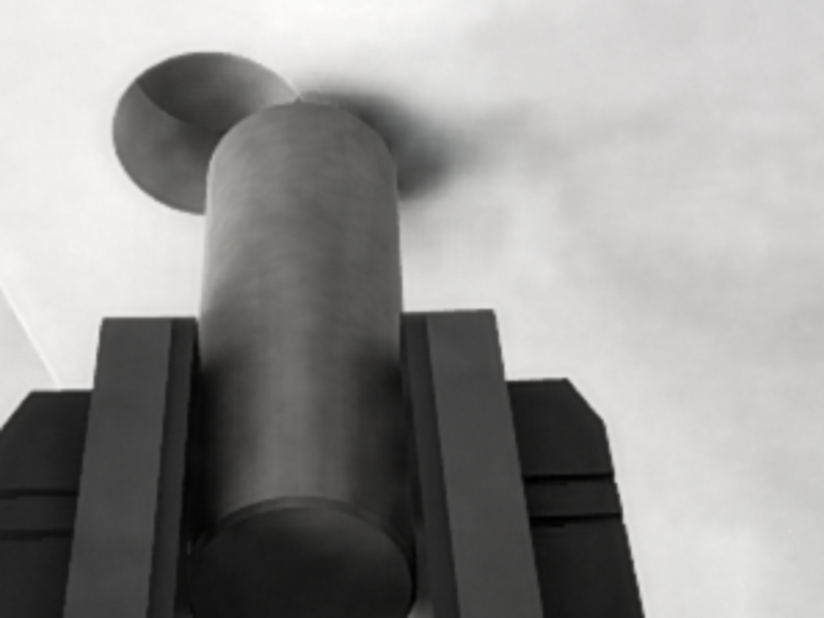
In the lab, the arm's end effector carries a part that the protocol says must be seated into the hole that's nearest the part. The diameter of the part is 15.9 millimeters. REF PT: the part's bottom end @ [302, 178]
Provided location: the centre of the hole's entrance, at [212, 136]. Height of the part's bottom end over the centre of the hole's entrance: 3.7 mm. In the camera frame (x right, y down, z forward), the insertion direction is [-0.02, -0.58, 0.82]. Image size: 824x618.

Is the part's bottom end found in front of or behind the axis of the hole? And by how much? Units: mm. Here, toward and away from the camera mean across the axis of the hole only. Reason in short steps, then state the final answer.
Leading end at [302, 178], hole at [212, 136]
Gap along the axis ≈ 3.7 mm
Pushed straight in, it lands at [303, 154]
Its miss has a component of 10.9 px away from the viewer
Scale that way ≈ 9.63 px/mm
Offset = 10.9 / 9.63 = 1.1 mm
Answer: Behind, 1.1 mm
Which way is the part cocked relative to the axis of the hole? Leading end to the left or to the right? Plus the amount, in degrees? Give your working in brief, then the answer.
Leading end at [302, 178]
30 mm back along its center line: [301, 406]
If it were straight, that would be at [292, 411]
The difference has a component of 8.3 px to the right
At about 13.5 px/mm, that's 8.3 / 13.5 = 0.6 mm
Its tail end leans asin(0.6 / 30) = 1° that way, so its leading end points to the left
Answer: Left, 1°
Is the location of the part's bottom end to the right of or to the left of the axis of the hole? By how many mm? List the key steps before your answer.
Leading end at [302, 178], hole at [212, 136]
Gap along the axis ≈ 3.7 mm
Pushed straight in, it lands at [303, 154]
Its miss has a component of 92.1 px to the right
Scale that way ≈ 11.69 px/mm
Offset = 92.1 / 11.69 = 7.9 mm
Answer: Right, 7.9 mm
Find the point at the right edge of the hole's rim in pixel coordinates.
[310, 143]
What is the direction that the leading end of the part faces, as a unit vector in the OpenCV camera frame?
[-0.04, -0.56, 0.83]
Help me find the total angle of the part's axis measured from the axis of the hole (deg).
2°
